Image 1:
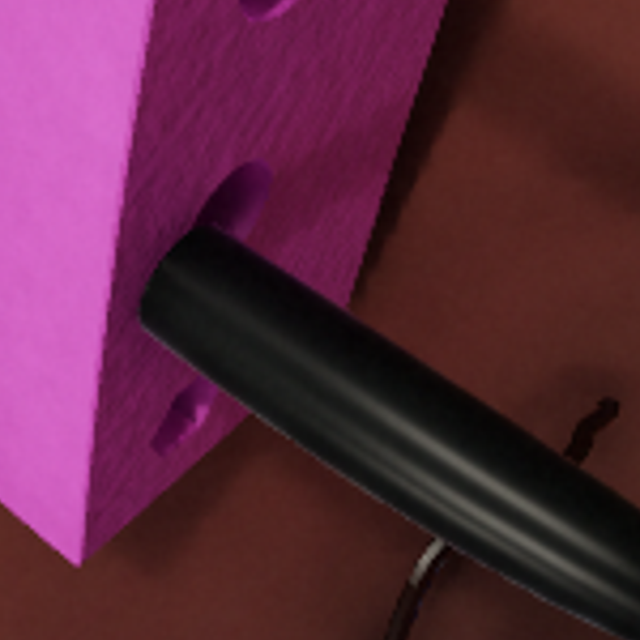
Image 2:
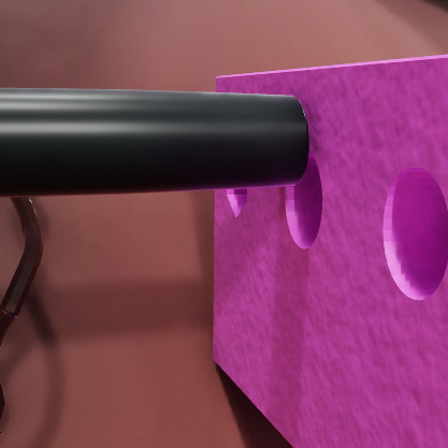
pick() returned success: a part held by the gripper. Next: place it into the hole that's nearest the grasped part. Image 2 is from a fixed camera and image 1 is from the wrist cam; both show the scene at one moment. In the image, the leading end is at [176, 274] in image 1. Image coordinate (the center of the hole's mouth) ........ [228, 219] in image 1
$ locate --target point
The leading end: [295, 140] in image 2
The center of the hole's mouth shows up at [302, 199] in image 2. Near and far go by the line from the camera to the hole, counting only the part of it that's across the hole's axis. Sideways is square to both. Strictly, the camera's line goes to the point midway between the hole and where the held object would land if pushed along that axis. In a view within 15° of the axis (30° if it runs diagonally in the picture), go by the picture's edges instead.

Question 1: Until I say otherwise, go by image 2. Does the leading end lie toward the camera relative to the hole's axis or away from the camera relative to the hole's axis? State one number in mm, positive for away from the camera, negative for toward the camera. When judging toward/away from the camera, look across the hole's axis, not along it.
+2.6
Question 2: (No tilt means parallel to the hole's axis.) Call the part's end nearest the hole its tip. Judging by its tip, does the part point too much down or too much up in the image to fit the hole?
up
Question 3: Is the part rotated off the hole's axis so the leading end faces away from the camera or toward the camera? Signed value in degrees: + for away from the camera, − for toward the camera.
-3
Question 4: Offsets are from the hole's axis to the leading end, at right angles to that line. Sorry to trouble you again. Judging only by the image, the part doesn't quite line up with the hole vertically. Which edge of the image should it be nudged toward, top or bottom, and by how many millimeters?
Bottom, 12.7 mm
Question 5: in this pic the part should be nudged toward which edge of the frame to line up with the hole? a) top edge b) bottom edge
b
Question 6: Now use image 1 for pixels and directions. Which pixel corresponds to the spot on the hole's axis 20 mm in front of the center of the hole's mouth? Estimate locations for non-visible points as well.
[329, 287]
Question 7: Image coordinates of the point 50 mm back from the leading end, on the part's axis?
[453, 463]
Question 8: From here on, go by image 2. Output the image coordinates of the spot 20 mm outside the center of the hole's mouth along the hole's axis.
[210, 199]
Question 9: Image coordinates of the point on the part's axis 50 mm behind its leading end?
[40, 142]
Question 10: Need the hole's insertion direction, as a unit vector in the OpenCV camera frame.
[0.87, -0.03, 0.50]
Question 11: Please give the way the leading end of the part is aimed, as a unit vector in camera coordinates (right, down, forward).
[0.89, -0.06, 0.46]
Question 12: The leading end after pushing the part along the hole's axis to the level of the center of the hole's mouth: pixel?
[298, 140]
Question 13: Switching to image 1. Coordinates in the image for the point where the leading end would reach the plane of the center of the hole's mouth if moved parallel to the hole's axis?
[173, 272]
